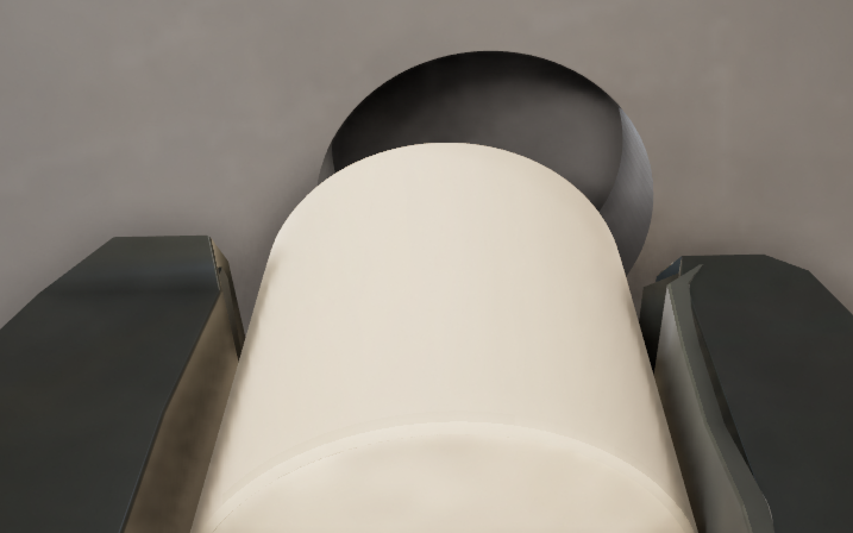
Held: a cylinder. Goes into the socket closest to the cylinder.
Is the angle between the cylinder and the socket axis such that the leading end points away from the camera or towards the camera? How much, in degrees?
towards, 5°
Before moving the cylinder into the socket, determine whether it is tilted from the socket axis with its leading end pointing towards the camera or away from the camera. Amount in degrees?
towards, 5°
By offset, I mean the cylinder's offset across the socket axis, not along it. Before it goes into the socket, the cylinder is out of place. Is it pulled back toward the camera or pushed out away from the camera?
Pushed out
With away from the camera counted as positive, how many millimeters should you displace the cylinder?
-2 mm
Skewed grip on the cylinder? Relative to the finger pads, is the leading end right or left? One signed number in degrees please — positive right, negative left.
0
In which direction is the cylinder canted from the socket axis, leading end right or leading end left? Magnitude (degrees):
right, 1°
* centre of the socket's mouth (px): [487, 210]
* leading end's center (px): [446, 293]
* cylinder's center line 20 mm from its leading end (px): [446, 475]
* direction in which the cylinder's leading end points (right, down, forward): [-0.06, -0.46, 0.88]
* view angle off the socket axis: 27°
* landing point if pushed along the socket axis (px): [444, 230]
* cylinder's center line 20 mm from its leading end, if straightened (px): [451, 456]
